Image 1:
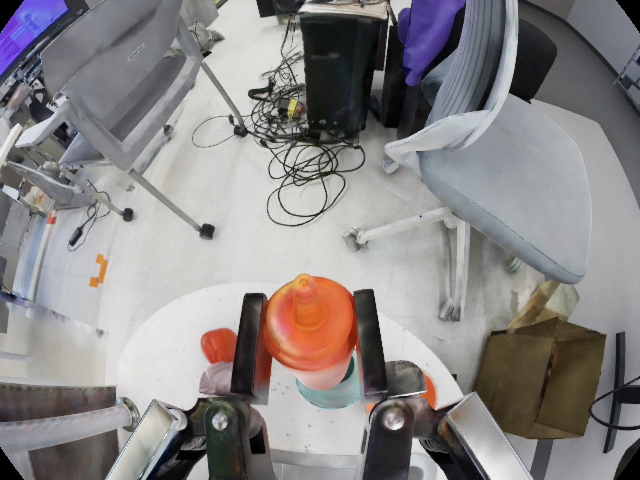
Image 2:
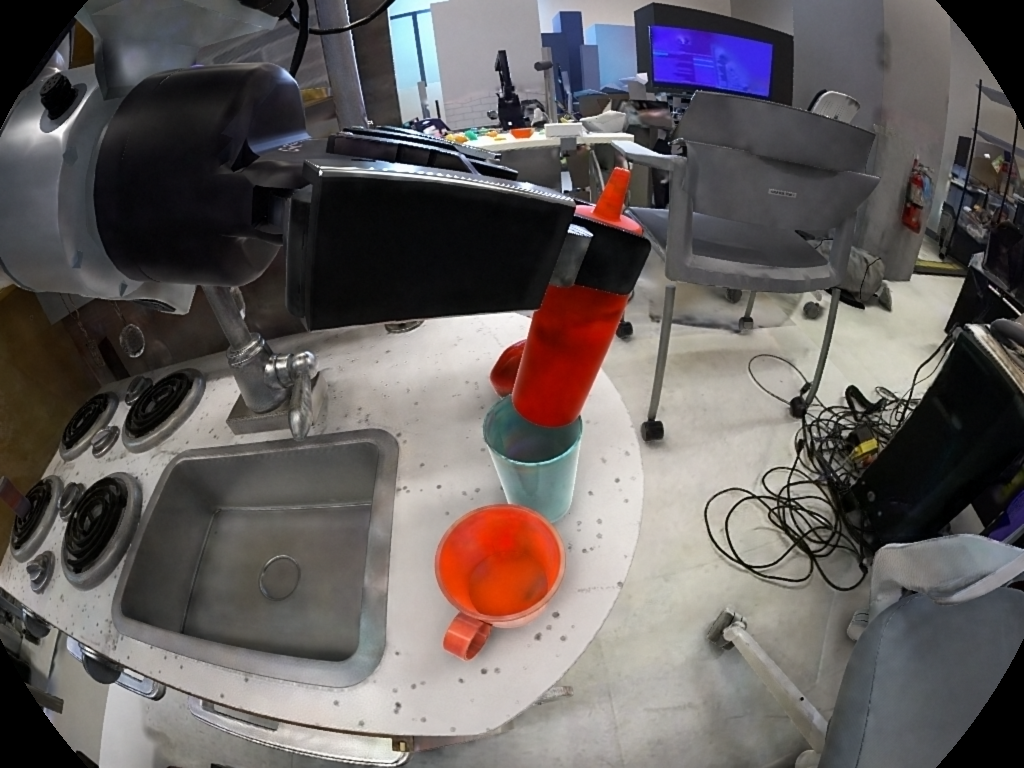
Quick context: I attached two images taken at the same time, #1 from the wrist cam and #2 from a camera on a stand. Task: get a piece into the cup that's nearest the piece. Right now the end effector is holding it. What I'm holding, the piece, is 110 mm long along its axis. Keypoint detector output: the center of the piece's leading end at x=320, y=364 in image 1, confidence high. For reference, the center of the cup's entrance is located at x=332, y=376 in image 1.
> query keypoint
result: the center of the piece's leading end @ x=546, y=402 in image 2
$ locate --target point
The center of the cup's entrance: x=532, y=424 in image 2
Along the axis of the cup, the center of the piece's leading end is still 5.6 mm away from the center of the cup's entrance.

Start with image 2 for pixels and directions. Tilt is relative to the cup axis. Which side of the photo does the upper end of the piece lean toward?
The right.

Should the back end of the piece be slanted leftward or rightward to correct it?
It should be slanted leftward.

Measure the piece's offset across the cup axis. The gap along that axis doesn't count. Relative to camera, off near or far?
Far

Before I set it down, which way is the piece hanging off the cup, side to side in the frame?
Right
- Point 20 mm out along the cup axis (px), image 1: x=331, y=381
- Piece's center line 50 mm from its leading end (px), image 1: x=318, y=353
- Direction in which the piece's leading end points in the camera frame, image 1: [0.02, 0.55, 0.84]
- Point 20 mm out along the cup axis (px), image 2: x=529, y=393
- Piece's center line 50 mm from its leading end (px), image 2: x=568, y=313
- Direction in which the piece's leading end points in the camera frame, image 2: [-0.12, 0.74, 0.66]
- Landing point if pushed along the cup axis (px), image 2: x=546, y=410
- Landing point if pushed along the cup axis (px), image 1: x=321, y=363

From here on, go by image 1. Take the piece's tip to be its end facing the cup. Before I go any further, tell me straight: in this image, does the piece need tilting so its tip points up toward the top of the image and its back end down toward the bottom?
Yes

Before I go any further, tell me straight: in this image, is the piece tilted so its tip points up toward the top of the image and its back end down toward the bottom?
No
